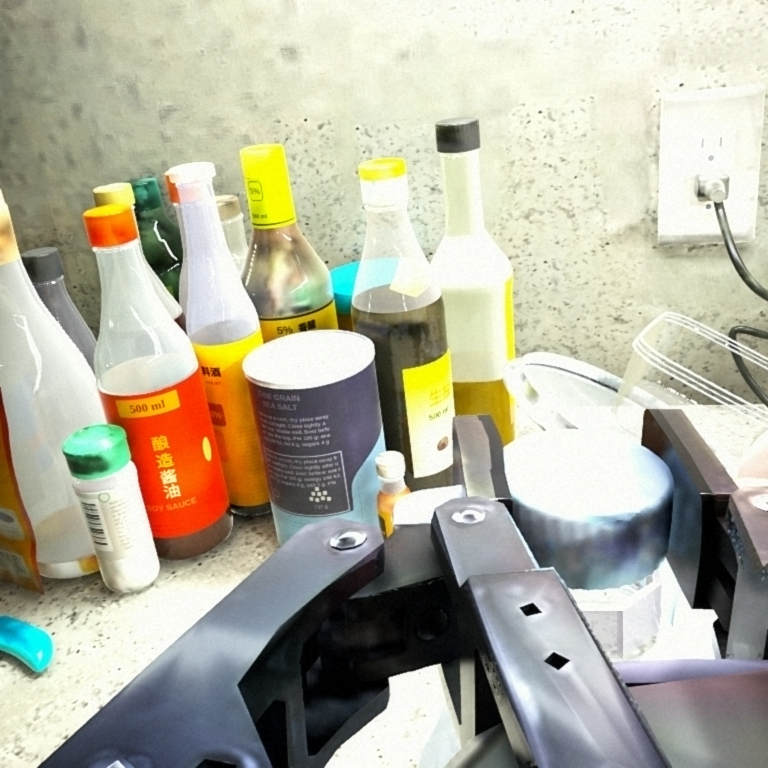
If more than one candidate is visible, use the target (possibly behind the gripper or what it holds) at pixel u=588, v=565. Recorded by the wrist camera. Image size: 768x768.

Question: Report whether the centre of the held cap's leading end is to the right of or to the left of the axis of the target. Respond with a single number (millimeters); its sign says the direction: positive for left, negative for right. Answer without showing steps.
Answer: 2.2
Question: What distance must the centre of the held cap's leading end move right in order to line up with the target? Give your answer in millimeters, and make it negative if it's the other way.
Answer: 2.2
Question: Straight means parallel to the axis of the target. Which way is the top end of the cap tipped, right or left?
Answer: It's tipped right.
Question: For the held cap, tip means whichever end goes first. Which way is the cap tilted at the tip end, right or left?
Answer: Left
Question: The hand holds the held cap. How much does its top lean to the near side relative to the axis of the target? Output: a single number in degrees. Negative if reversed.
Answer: -1
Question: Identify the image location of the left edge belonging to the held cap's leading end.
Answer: [487, 528]
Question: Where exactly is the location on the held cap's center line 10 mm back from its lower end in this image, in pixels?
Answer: [579, 489]
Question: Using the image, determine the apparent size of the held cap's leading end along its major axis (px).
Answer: 181
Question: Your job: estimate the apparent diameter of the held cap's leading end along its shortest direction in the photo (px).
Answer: 100
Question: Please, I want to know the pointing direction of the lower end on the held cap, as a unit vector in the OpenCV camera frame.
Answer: [0.04, 0.91, 0.42]
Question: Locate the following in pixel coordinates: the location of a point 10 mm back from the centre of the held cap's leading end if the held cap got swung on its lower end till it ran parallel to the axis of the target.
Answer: [575, 490]
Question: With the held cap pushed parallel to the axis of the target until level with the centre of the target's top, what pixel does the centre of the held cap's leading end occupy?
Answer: [576, 565]
